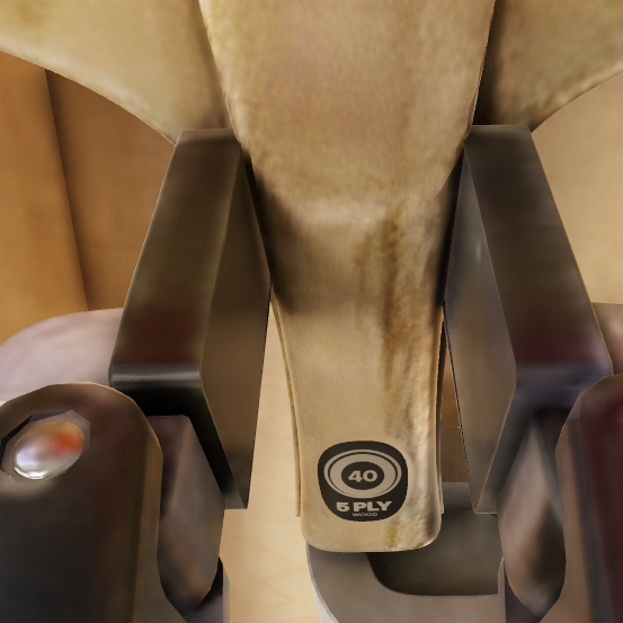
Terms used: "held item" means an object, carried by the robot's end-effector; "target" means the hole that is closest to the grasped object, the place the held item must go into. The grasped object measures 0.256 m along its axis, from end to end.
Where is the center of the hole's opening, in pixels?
[446, 535]

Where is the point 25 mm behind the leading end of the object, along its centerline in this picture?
[369, 441]

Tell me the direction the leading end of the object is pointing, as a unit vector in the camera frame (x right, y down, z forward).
[0.02, 0.60, 0.80]

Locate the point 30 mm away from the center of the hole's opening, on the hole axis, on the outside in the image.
[464, 460]

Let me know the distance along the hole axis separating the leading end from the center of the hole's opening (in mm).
1.6

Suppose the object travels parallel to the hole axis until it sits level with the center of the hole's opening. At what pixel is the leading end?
[369, 510]

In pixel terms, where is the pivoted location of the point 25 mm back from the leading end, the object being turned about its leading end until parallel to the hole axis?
[369, 443]

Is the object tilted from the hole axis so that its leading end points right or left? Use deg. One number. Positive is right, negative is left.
0

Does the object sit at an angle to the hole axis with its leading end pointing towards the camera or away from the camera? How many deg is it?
1° towards

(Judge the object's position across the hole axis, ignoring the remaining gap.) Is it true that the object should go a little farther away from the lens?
No

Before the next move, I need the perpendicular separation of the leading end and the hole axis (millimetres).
18.7
